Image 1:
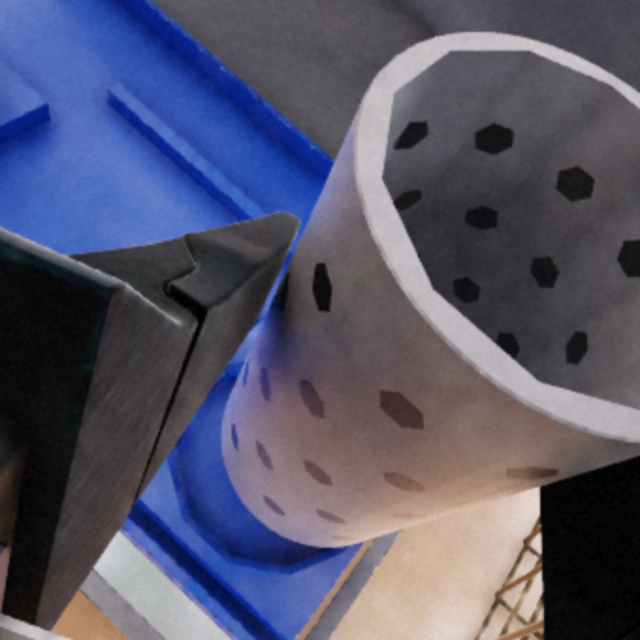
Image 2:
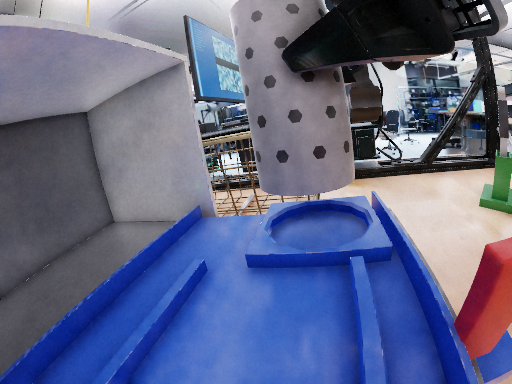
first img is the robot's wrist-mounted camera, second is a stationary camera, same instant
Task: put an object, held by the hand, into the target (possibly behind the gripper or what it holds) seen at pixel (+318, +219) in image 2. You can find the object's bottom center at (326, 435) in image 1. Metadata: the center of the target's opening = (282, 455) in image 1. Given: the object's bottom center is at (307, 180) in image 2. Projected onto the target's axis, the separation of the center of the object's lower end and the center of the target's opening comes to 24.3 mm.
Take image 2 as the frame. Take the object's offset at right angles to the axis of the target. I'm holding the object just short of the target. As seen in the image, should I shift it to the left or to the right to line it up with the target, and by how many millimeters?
To the right, 4.5 mm

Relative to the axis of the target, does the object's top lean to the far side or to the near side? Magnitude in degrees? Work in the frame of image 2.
0°

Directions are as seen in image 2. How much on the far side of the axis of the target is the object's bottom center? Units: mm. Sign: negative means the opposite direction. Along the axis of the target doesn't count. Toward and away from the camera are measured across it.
+5.6
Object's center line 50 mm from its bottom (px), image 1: (396, 372)
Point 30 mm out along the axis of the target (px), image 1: (307, 429)
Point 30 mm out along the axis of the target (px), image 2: (314, 172)
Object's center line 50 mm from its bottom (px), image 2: (295, 96)
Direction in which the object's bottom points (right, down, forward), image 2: [0.17, 0.95, 0.28]
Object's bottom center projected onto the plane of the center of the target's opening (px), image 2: (311, 216)
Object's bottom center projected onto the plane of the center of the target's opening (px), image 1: (304, 456)
